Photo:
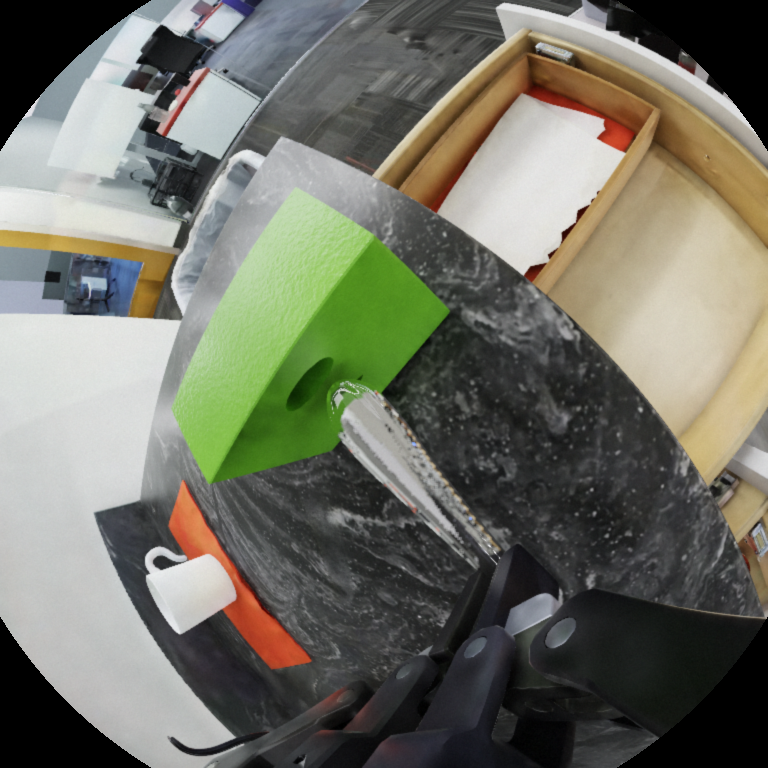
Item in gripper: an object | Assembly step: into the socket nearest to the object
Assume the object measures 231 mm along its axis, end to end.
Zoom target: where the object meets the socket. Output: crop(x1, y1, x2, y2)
crop(250, 270, 520, 540)
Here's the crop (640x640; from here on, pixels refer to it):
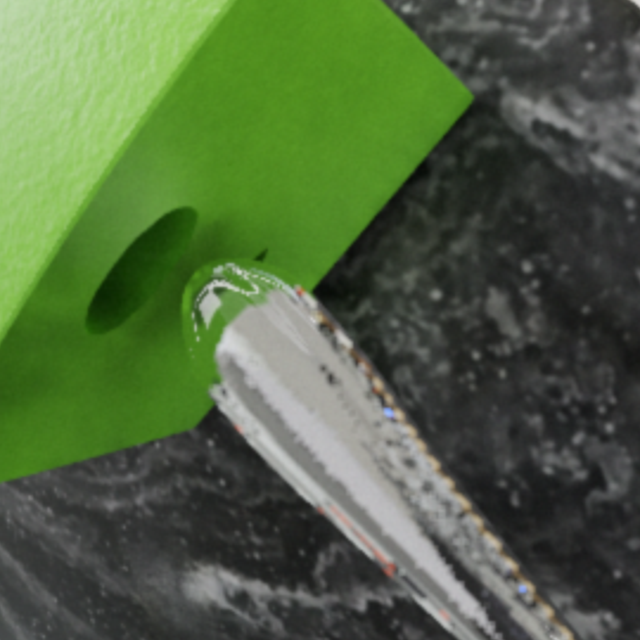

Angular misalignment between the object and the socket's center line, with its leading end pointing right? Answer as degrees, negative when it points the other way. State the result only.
0

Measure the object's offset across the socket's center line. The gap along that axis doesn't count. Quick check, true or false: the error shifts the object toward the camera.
False

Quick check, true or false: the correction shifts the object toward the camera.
True

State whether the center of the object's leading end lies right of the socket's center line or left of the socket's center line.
right
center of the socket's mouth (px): [139, 273]
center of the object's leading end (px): [197, 274]
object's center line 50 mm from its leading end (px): [435, 536]
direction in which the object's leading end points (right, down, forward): [-0.66, -0.68, 0.34]
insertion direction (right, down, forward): [-0.66, -0.68, 0.32]
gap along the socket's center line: 2.8 mm
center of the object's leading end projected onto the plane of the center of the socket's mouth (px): [186, 261]
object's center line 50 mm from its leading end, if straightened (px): [436, 534]
